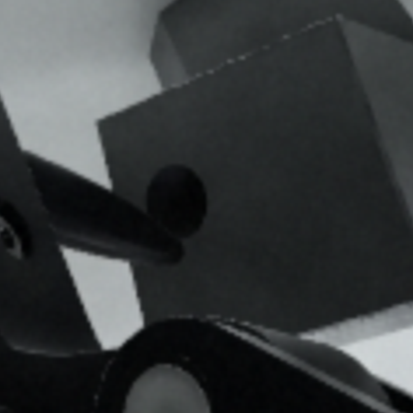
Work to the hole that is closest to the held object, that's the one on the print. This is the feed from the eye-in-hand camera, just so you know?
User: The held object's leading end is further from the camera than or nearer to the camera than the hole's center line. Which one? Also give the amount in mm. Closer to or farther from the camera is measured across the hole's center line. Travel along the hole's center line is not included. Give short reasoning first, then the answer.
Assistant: Leading end at (175, 252), hole at (175, 201)
Gap along the axis ≈ 3.5 mm
Pushed straight in, it lands at (188, 252)
Its miss has a component of 12.2 px nearer to the camera
Scale that way ≈ 5.97 px/mm
Offset = 12.2 / 5.97 = 2.0 mm
=> 2.0 mm nearer
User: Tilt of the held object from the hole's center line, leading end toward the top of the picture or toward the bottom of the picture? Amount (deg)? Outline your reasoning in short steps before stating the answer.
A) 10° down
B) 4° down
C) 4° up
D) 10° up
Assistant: Leading end at (175, 252)
20 mm back along its center line: (96, 220)
If it were straight, that would be at (90, 250)
The difference has a component of 30.2 px toward the top of the picture
At about 8.37 px/mm, that's 30.2 / 8.37 = 3.6 mm
Its back end leans asin(3.6 / 20) = 10° that way, so its leading end points toward the bottom of the picture
=> A
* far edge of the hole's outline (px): (145, 200)
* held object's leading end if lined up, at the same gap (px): (162, 200)
